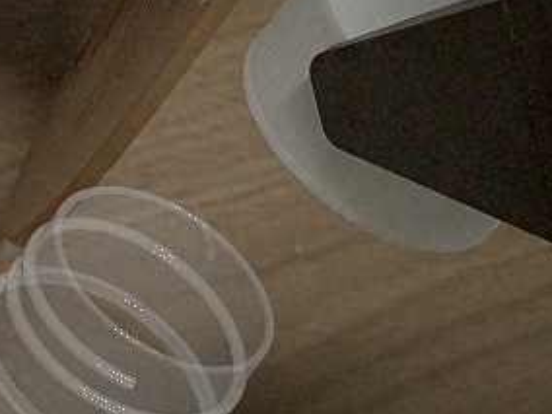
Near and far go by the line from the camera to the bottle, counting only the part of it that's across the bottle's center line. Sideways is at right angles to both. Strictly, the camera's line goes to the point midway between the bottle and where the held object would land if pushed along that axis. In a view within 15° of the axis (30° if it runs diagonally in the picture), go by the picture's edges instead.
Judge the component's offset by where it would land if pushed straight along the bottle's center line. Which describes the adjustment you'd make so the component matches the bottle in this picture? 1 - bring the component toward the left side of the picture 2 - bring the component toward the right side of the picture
1
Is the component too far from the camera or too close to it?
Too far from the camera, by 14.1 mm.
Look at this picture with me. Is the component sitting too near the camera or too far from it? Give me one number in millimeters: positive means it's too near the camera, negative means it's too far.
-14.1 mm
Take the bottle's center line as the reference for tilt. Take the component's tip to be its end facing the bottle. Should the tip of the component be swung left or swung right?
It should be swung right.
